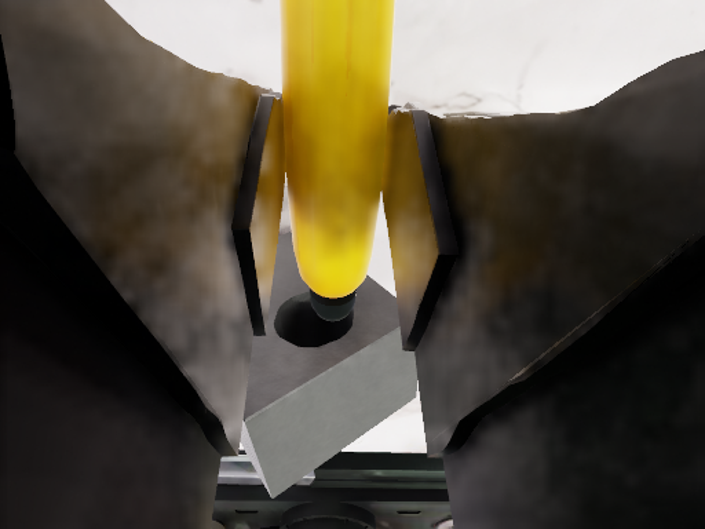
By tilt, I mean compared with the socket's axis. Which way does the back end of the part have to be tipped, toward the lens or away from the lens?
Away from the lens
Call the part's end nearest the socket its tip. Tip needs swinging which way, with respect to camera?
Toward the camera.
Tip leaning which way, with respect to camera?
Away from the camera.
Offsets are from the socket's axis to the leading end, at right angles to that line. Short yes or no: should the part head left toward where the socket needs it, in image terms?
Yes
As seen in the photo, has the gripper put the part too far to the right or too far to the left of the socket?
It has put it too far to the right.
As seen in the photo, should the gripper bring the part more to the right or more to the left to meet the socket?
It should bring it more to the left.
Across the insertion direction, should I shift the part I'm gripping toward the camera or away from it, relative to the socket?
I should shift it away from the camera.
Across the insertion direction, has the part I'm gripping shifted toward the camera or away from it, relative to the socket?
It has shifted toward the camera.
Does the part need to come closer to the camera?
No.
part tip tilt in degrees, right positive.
-5
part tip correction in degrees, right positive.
5
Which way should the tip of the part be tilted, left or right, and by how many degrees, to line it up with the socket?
Right, 5 degrees
